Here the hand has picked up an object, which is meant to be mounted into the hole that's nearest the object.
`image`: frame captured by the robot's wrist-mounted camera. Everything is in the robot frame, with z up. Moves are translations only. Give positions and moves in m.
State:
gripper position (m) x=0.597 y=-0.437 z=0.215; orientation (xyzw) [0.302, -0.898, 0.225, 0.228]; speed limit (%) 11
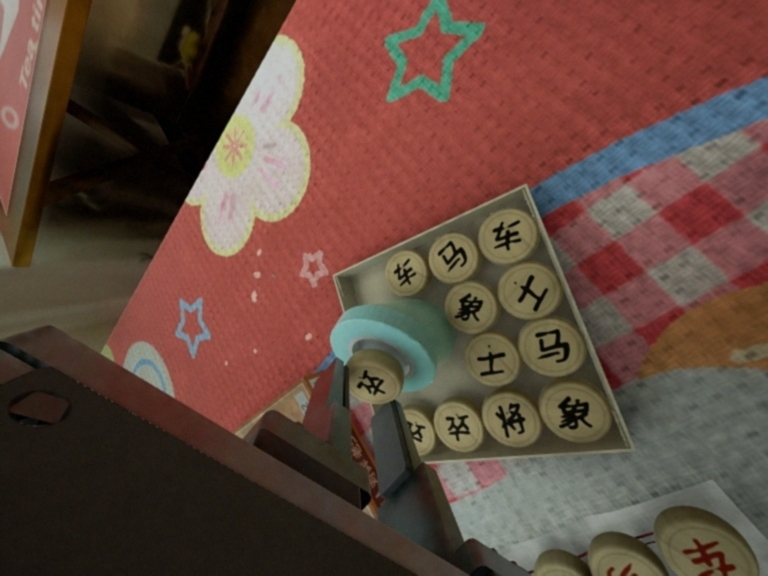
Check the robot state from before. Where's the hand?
x=0.597 y=-0.437 z=0.215
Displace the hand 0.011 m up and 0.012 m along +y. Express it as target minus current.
x=0.000 y=0.012 z=0.011
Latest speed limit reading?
11%
